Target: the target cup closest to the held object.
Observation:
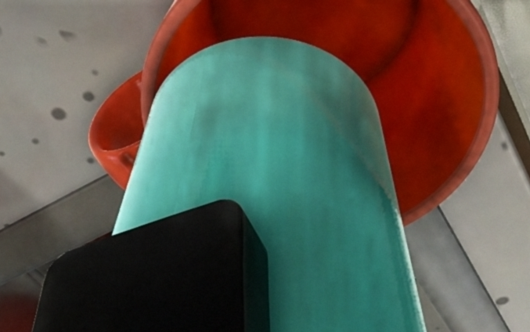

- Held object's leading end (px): [264, 132]
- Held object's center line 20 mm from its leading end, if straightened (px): [262, 214]
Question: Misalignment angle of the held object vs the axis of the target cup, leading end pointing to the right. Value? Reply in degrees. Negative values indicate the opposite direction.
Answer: 1
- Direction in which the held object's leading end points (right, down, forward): [0.02, -0.81, 0.59]
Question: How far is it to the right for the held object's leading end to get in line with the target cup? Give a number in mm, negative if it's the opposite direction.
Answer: 8.7
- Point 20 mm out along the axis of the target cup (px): [321, 198]
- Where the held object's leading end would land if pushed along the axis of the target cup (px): [265, 118]
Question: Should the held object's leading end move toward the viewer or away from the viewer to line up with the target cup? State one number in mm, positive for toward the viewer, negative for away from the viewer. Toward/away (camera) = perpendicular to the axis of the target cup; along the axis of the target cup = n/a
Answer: -0.4
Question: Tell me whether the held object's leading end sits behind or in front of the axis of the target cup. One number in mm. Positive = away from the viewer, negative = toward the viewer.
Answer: -0.4
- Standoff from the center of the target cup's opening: 3.8 mm
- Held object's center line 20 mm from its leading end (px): [261, 224]
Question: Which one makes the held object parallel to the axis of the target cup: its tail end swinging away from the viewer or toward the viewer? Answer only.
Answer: Toward
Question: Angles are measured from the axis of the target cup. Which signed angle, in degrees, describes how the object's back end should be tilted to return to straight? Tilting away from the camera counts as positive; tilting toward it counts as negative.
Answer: -6°
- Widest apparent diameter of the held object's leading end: 230 px
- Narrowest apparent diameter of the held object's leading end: 179 px
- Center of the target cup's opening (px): [318, 119]
